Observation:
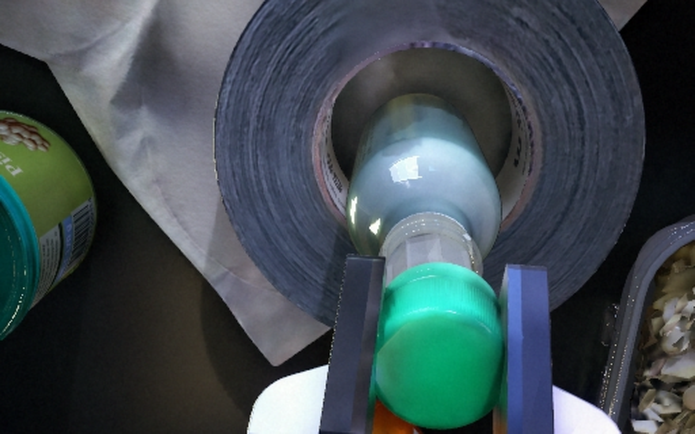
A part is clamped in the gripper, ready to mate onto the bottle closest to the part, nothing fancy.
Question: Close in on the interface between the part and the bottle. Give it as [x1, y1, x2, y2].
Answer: [290, 184, 540, 434]
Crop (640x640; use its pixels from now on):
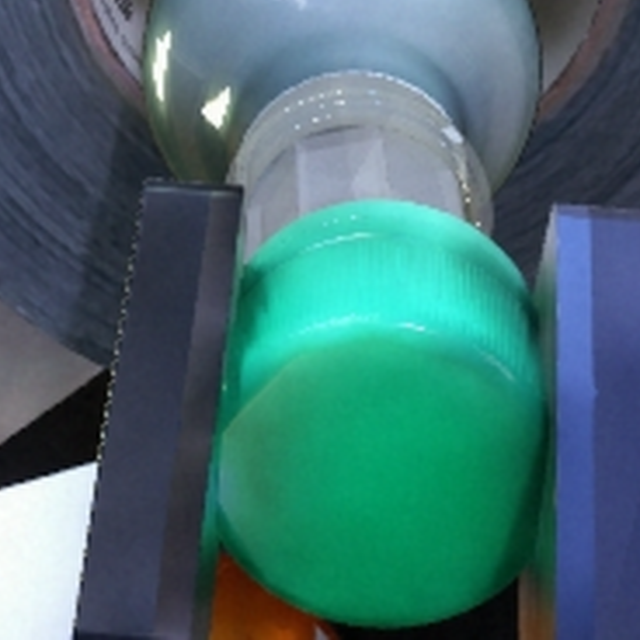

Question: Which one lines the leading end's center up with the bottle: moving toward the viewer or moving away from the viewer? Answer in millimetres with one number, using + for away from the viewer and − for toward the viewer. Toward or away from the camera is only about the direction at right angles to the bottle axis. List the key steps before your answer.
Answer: Leading end at (380, 344), bottle at (365, 300)
Gap along the axis ≈ 13.3 mm
Pushed straight on, it lands at (372, 278)
Its miss has a component of 22.0 px toward the viewer
Scale that way ≈ 10.72 px/mm
Offset = 22.0 / 10.72 = 2.1 mm
=> 2.1

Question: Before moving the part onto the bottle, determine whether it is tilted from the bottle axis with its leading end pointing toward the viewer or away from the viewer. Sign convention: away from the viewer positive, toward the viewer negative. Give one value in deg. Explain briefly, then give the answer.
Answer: If it were straight, the part would be seen about 25° from end-on
It's seen about 28° from end-on
Its rear end leans 28 - 25 = 3° away from the viewer, so its leading end points toward the viewer
=> -3

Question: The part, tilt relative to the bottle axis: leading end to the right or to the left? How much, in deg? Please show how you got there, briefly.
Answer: Leading end at (380, 344)
20 mm back along its center line: (378, 478)
If it were straight, that would be at (395, 466)
The difference has a component of 18.1 px to the left
At about 14.35 px/mm, that's 18.1 / 14.35 = 1.3 mm
Its rear end leans asin(1.3 / 20) = 4° that way, so its leading end points to the right
=> 4° right
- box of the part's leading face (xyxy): [221, 198, 542, 482]
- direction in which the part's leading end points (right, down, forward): [0.12, -0.35, 0.93]
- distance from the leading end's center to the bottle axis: 2.2 mm
